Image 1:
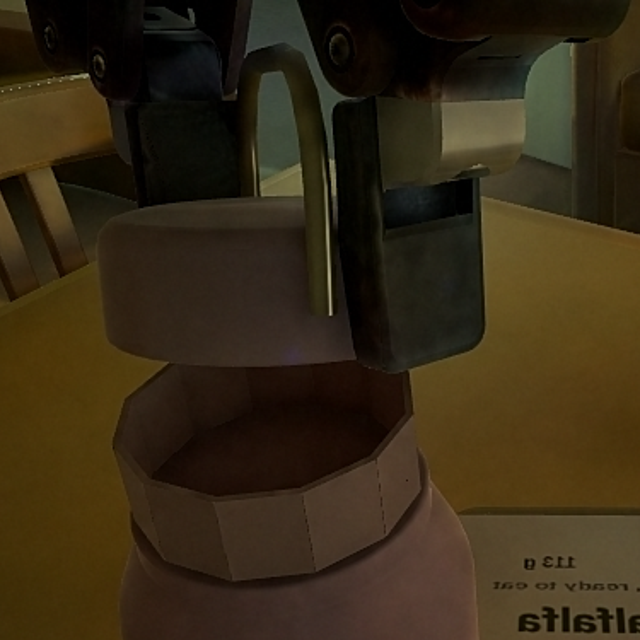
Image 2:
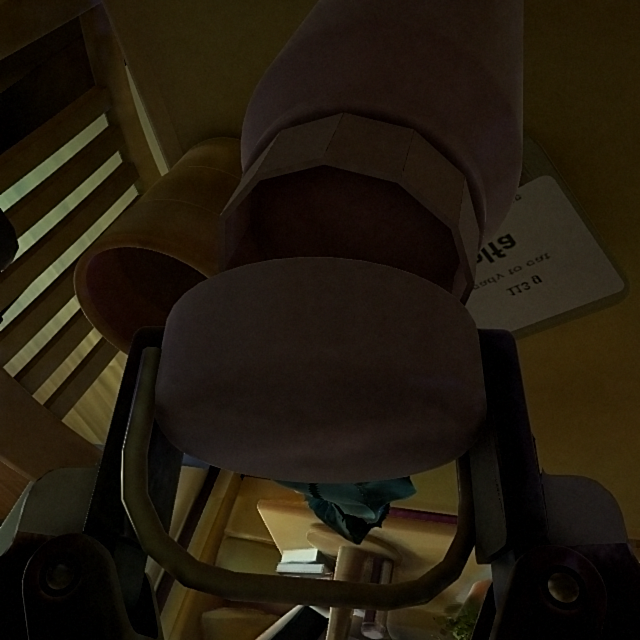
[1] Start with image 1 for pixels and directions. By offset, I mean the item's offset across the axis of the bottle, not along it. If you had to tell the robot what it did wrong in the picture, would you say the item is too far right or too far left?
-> I'd say it's too far right.
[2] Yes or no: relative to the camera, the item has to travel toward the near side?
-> Yes
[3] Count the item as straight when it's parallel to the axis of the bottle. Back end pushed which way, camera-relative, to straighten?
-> Toward the camera.
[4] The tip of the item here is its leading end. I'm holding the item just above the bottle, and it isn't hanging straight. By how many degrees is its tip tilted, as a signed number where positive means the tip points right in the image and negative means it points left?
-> -6°
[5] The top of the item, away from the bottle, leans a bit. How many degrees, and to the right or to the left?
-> 6° to the right
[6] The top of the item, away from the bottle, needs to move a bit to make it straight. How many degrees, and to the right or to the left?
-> 6° to the left
